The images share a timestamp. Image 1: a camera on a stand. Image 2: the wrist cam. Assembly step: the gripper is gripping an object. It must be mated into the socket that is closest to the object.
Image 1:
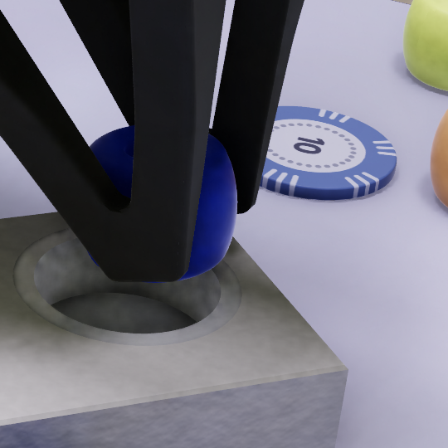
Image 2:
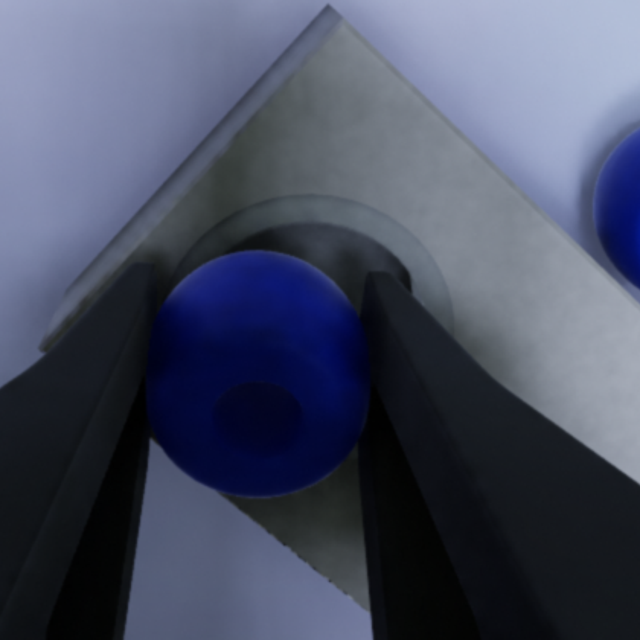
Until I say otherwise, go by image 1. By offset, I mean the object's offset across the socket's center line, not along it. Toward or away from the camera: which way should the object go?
Toward the camera
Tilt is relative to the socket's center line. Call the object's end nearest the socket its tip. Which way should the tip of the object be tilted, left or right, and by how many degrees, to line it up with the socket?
Left, 8 degrees
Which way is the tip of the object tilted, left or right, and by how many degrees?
Right, 8 degrees
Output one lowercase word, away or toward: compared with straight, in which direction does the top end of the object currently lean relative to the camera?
away
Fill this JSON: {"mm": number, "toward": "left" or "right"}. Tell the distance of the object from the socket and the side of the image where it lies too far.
{"mm": 5, "toward": "right"}
